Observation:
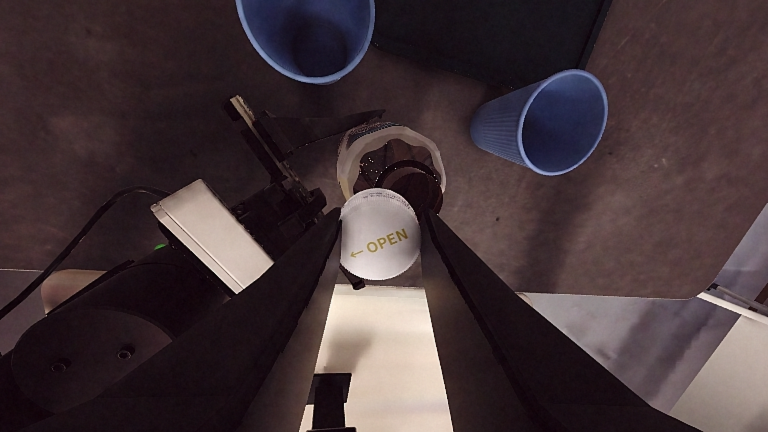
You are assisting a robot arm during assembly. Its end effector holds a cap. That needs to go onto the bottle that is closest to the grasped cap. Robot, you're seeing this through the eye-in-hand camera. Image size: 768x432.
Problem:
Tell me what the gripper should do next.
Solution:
Tilt the cap's rear end 8 degrees right, pivoting on its leading end. Move the cap 16.6 mm right and 6.9 mm up in the image. Then push it straight on.
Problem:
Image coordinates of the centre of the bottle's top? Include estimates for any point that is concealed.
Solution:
(414, 202)
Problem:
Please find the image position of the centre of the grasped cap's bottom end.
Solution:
(377, 225)
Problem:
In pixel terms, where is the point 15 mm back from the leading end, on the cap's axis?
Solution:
(377, 243)
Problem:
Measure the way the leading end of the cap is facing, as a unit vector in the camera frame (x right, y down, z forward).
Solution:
[-0.03, -0.36, 0.93]
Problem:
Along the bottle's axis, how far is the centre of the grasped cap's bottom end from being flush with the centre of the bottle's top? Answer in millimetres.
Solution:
6.0 mm
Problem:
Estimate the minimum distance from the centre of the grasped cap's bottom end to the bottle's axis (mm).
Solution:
17.9 mm
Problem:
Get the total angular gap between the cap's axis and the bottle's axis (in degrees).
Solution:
8 degrees
